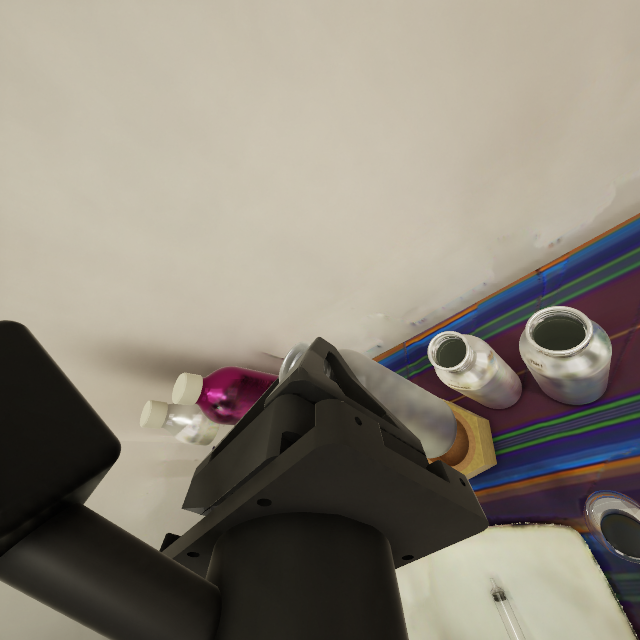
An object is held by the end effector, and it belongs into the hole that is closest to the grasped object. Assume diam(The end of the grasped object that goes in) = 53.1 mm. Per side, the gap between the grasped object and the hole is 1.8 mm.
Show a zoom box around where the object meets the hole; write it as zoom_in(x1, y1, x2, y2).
zoom_in(340, 320, 580, 560)
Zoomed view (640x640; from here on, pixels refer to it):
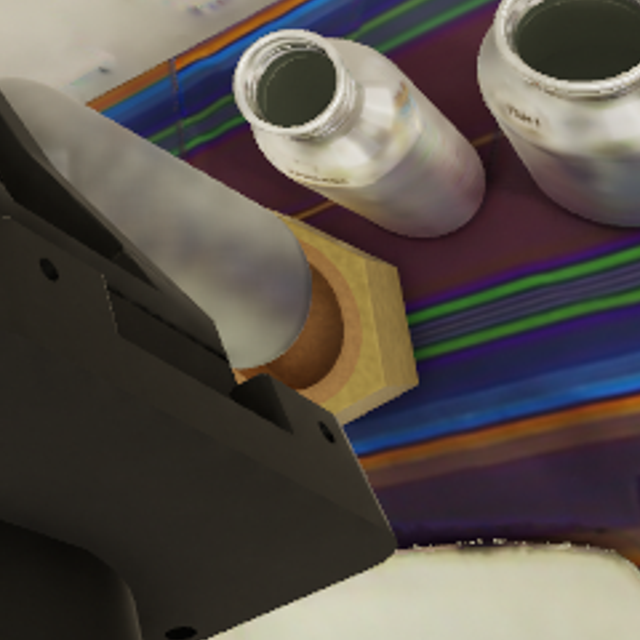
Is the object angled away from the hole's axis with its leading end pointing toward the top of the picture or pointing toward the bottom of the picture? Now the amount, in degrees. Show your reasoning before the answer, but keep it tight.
Leading end at (233,281)
50 mm back along its center line: (145,244)
If it were straight, that would be at (156,268)
The difference has a component of 23.6 px toward the top of the picture
At about 3.61 px/mm, that's 23.6 / 3.61 = 6.5 mm
Its rear end leans asin(6.5 / 50) = 7° that way, so its leading end points toward the bottom of the picture
So: Down, 7 degrees
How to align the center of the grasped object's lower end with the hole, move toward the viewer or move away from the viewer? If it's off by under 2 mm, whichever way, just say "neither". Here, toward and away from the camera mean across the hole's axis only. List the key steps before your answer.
Leading end at (233,281), hole at (271,315)
Gap along the axis ≈ 86.2 mm
Pushed straight in, it lands at (327,297)
Its miss has a component of 57.0 px toward the viewer
Scale that way ≈ 2.53 px/mm
Offset = 57.0 / 2.53 = 22.5 mm
So: Away
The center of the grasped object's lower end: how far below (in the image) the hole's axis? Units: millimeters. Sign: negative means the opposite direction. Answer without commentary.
-10.0
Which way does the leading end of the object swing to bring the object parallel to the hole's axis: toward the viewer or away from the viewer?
Away
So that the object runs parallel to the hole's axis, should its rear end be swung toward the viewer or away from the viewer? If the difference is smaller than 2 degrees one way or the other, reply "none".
Toward
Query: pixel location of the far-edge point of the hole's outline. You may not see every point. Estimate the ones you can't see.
(207,306)
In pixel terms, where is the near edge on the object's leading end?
(314,290)
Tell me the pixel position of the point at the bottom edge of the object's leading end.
(228,367)
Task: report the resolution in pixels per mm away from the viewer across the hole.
2.4
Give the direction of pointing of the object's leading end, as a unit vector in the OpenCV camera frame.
[0.74, 0.43, 0.52]
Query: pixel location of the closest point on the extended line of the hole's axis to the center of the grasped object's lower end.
(170,304)
